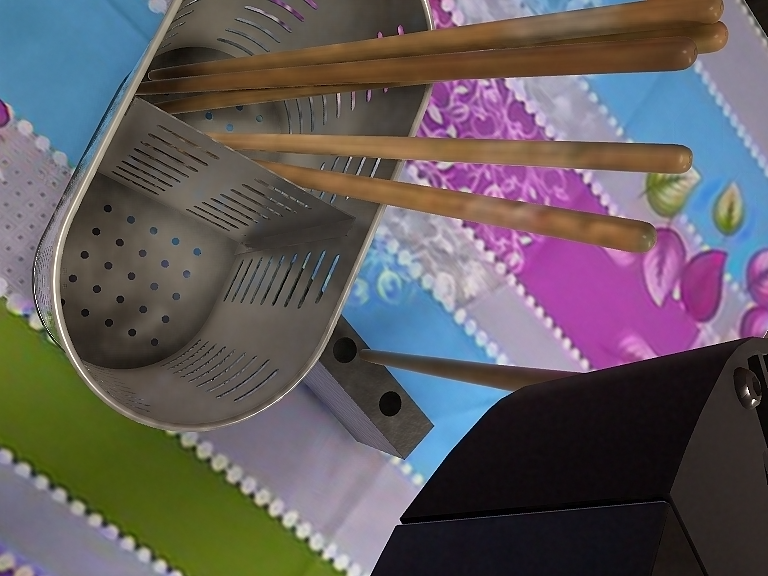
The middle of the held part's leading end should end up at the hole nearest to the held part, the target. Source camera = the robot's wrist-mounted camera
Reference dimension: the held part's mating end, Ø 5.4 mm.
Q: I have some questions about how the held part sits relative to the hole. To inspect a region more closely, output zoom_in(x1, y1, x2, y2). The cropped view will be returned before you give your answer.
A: zoom_in(320, 310, 420, 410)
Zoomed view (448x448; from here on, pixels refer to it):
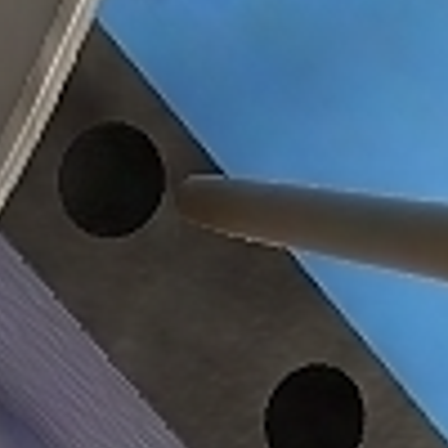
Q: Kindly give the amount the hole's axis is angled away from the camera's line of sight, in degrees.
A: 24°
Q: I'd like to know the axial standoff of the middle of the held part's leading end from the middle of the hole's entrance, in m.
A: 0.0025 m
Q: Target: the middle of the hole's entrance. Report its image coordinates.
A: [111, 180]
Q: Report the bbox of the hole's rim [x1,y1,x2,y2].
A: [58, 122, 164, 238]
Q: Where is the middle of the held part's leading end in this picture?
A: [190, 198]
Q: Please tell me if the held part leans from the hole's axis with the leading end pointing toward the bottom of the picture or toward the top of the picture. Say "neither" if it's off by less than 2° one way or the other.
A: neither
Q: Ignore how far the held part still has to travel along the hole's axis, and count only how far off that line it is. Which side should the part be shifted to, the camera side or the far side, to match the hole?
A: The camera side, 6.9 mm.
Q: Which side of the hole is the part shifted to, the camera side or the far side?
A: The far side, 6.9 mm.
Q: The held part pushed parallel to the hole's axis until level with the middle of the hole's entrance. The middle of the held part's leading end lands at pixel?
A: [178, 196]
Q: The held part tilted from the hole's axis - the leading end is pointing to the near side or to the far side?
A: far side
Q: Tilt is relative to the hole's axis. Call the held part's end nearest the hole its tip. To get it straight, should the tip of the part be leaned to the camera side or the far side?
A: Lean it 9° to the camera side.
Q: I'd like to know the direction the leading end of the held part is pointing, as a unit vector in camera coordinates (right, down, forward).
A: [-0.31, 0.04, 0.95]
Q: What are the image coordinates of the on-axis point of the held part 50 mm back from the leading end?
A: [374, 226]
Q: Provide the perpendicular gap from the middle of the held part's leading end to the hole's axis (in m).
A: 0.0069 m
